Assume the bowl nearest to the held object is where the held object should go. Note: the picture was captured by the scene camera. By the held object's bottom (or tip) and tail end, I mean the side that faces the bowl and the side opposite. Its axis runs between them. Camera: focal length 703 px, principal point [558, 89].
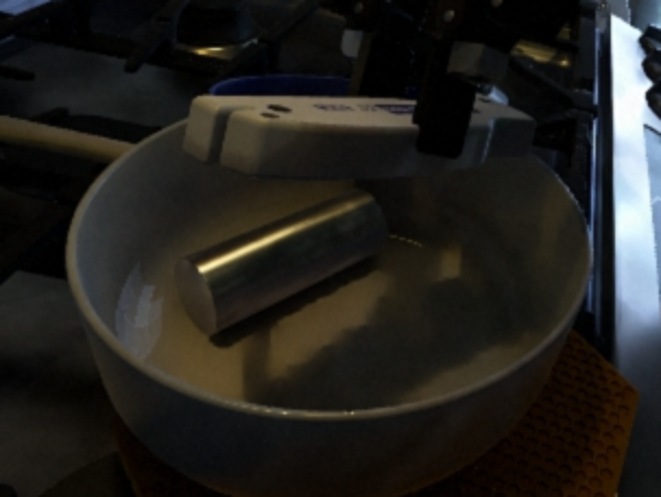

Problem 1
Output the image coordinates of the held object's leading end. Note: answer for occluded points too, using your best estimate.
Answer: [373, 145]
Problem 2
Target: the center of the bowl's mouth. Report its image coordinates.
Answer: [358, 209]
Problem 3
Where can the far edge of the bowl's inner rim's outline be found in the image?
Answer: [370, 98]
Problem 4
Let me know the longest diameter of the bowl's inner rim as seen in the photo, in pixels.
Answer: 509
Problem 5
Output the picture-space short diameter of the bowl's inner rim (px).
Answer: 311
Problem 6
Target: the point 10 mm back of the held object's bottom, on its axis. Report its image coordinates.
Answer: [379, 118]
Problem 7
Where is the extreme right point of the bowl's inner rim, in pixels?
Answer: [582, 221]
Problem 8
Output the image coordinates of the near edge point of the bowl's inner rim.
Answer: [335, 410]
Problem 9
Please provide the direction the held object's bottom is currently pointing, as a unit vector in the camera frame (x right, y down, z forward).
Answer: [-0.26, 0.96, 0.13]
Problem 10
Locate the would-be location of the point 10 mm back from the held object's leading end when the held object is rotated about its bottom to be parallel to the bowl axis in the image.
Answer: [376, 121]
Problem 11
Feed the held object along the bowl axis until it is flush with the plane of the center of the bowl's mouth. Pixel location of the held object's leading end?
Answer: [368, 196]
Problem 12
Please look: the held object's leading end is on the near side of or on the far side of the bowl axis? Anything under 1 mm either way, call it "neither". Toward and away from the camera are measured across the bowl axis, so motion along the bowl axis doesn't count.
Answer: Far side
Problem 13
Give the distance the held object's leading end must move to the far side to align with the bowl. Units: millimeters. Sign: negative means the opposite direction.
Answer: -8.0
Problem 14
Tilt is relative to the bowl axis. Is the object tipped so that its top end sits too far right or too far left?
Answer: right
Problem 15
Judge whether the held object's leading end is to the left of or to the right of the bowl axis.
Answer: Right
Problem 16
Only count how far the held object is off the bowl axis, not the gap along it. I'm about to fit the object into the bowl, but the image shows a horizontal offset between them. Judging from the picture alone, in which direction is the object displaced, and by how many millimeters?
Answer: Right, 3.2 mm.
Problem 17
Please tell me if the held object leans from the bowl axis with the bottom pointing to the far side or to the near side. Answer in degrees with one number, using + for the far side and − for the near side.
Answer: -16
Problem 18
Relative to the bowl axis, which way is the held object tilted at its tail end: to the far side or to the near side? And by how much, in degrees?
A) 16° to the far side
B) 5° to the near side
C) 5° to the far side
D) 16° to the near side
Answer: A
